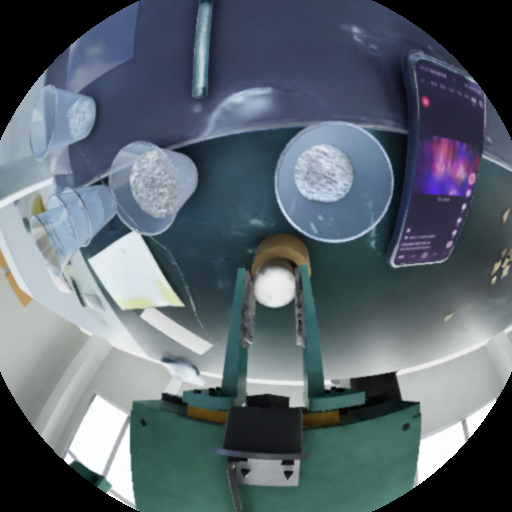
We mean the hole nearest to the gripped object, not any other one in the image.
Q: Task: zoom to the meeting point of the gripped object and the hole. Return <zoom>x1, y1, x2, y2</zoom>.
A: <zoom>210, 210, 310, 310</zoom>
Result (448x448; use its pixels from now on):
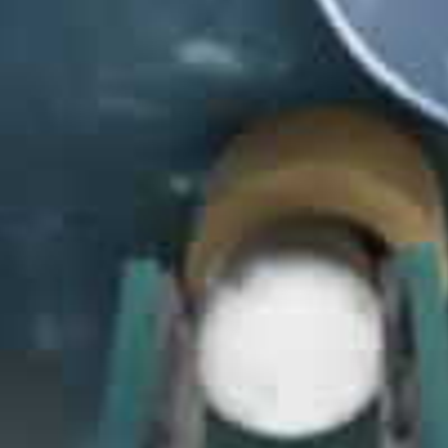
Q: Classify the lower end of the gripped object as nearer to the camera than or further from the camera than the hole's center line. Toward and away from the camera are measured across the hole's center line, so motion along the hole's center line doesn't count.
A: nearer
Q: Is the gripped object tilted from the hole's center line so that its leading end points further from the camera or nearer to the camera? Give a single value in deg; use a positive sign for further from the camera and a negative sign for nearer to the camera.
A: 12
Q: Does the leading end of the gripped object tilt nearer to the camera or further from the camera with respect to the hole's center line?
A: further
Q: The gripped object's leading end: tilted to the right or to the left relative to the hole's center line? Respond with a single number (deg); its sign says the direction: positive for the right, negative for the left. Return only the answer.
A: -2
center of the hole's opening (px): (317, 285)
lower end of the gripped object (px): (291, 291)
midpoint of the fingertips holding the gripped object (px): (284, 300)
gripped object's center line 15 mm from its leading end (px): (289, 331)
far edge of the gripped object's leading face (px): (284, 364)
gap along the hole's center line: 4 mm
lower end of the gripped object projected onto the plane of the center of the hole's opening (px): (293, 276)
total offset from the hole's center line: 4 mm
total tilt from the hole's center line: 12°
